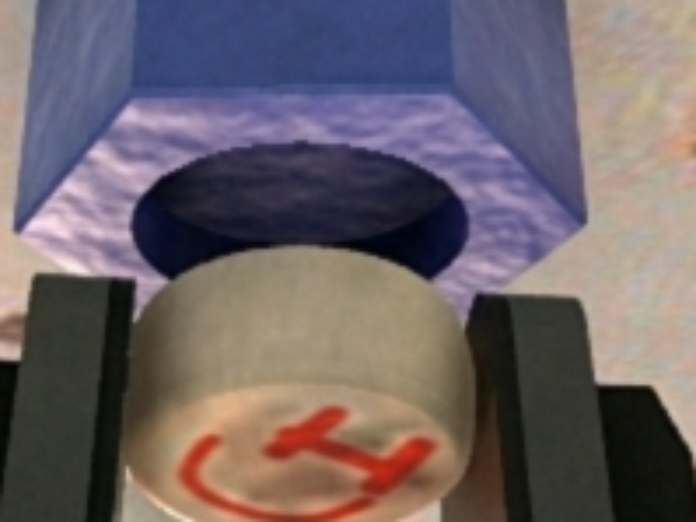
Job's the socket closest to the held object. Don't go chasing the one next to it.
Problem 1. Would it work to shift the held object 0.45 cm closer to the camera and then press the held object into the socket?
Not yet. That move goes the wrong way. Tilt the held object's rear end 6° farther from the camera, pivoting on its leading end. Move the held object 0.45 cm farther from the camera. Then push it straight in.

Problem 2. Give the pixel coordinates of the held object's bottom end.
[297, 336]

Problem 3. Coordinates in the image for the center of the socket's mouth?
[300, 232]

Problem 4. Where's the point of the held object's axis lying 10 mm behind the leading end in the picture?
[298, 464]

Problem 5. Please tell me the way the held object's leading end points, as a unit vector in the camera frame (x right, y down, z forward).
[-0.03, -0.75, 0.67]

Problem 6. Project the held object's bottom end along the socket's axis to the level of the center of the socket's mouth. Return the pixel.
[298, 202]
